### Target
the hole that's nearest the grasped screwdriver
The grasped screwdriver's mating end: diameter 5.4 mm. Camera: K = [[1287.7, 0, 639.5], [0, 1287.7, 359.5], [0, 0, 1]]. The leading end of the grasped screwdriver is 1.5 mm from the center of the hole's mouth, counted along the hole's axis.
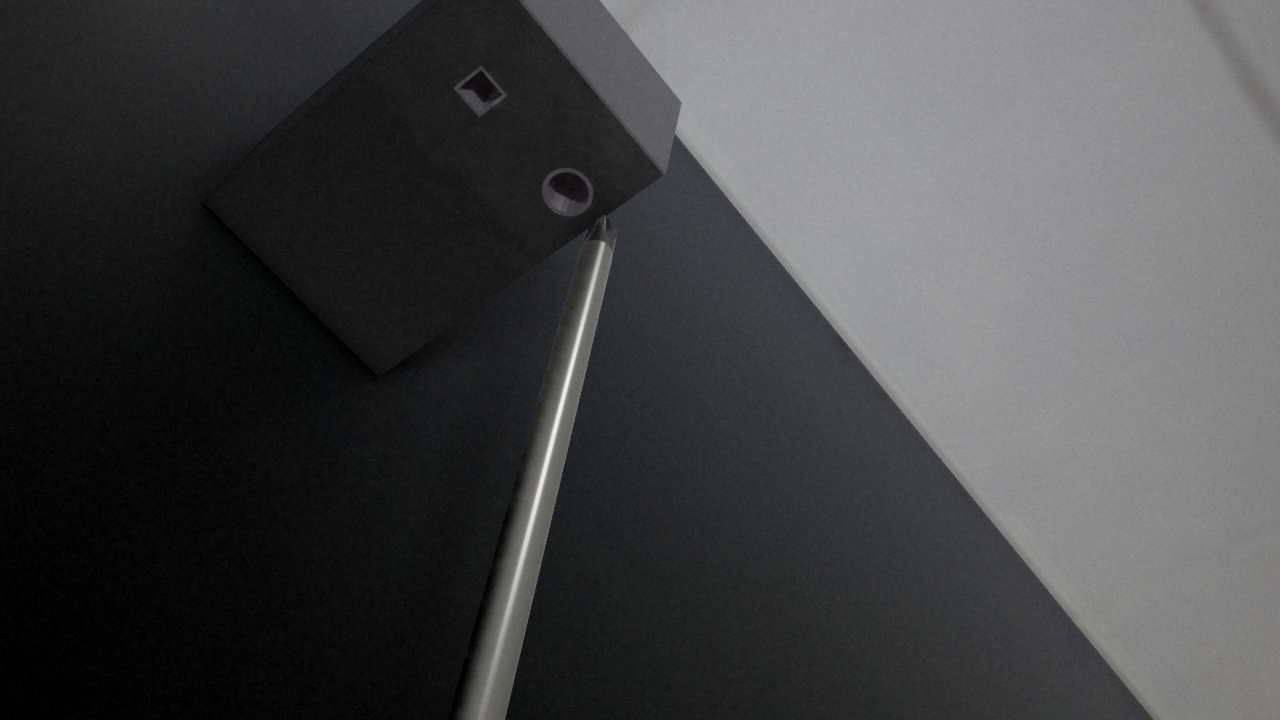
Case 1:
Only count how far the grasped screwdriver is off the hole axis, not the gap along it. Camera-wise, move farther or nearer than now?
Nearer

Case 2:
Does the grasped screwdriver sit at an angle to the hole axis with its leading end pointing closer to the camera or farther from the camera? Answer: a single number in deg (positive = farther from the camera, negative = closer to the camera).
-1

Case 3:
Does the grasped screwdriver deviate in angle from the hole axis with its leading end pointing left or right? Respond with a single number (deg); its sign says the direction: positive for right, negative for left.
-1

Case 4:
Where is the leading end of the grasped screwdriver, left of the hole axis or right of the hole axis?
right

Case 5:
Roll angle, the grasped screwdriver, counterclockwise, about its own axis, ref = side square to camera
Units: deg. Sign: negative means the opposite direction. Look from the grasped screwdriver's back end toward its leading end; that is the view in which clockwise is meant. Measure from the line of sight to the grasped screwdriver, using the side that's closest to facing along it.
-29

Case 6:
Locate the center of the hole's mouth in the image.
(567, 192)

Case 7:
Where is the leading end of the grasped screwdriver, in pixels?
(605, 218)

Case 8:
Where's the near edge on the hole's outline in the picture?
(573, 173)

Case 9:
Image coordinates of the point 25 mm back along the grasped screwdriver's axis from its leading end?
(586, 291)

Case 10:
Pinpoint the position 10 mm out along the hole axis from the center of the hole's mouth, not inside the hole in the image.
(558, 217)

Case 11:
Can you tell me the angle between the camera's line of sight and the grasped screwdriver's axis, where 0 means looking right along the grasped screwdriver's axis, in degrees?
27

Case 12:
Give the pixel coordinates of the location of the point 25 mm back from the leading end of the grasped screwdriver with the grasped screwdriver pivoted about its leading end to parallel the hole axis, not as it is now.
(584, 287)

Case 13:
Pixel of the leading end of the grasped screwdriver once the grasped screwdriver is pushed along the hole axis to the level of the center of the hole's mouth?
(606, 214)

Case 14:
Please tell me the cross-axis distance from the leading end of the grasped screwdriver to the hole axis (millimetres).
7.6
